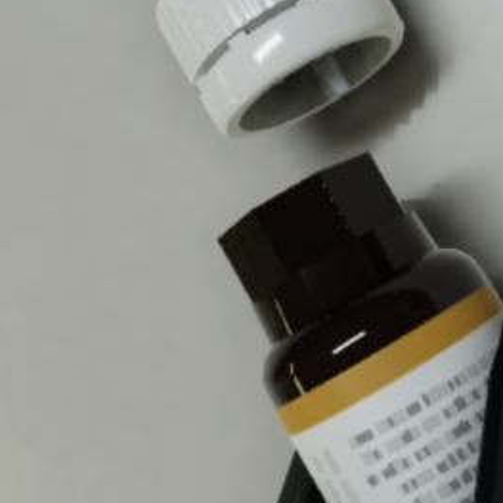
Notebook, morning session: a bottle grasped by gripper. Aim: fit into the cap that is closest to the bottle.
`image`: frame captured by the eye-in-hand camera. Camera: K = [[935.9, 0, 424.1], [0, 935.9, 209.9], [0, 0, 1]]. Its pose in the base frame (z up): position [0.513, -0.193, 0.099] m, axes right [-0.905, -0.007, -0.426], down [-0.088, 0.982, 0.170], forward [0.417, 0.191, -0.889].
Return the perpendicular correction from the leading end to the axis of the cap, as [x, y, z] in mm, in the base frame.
[-2.6, -1.8, -9.2]
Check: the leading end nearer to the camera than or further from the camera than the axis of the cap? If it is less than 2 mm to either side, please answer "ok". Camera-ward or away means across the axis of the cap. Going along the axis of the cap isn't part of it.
nearer
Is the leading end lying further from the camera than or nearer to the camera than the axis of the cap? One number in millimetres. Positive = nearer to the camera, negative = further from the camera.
+6.2
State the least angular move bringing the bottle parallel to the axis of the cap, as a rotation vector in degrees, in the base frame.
[0, 0, 0]
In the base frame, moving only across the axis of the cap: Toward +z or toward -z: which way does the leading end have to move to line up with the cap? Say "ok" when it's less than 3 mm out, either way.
-z
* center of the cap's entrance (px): [316, 85]
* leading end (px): [298, 197]
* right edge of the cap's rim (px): [392, 42]
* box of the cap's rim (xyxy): [239, 36, 391, 131]
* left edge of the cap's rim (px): [239, 128]
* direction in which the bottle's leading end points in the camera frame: [-0.51, -0.86, 0.07]
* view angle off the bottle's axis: 81°
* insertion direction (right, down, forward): [-0.51, -0.86, 0.08]
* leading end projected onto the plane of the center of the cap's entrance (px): [245, 107]
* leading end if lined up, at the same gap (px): [366, 169]
